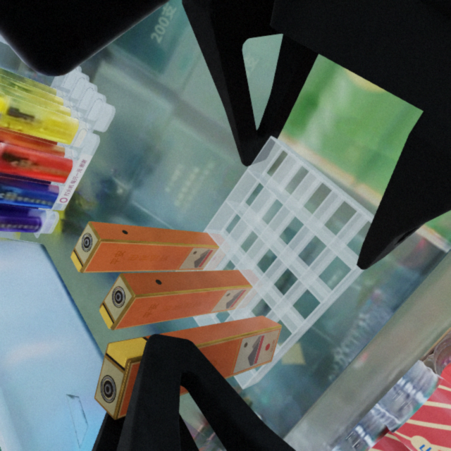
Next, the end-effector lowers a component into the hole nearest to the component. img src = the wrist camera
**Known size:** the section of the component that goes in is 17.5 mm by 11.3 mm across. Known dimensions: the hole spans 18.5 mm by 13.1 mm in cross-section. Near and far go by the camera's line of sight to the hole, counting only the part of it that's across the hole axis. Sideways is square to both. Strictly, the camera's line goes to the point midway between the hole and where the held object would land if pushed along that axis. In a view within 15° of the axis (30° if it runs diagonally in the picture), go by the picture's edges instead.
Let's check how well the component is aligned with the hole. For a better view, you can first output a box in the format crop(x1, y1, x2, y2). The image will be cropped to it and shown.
crop(190, 260, 310, 380)
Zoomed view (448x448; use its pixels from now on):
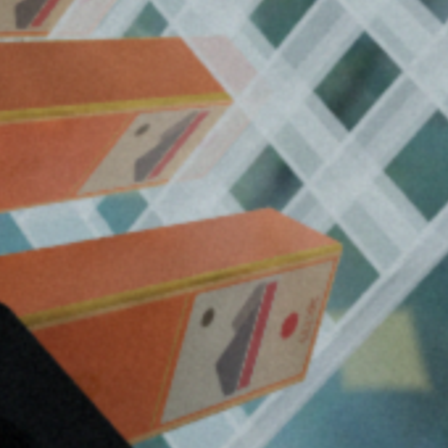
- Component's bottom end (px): (287, 292)
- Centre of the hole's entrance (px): (297, 283)
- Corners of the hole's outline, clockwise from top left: (308, 189), (380, 275), (286, 376), (220, 290)
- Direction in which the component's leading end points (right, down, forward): [0.62, 0.09, 0.78]
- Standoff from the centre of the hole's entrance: 2.4 mm
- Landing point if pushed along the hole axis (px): (297, 289)
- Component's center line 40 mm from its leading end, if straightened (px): (73, 359)
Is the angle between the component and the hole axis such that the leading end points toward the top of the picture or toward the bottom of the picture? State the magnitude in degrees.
Down, 1.2°
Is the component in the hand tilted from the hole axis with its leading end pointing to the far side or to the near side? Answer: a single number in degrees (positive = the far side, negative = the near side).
-0.8
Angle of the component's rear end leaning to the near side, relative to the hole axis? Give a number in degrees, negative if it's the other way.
-0.8
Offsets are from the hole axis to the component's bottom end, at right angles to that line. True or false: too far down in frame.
True
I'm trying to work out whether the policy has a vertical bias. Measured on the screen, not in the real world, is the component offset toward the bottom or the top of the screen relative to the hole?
Bottom
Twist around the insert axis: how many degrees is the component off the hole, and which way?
25.3°, counterclockwise
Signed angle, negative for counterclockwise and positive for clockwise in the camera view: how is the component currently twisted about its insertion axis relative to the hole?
-25.3°
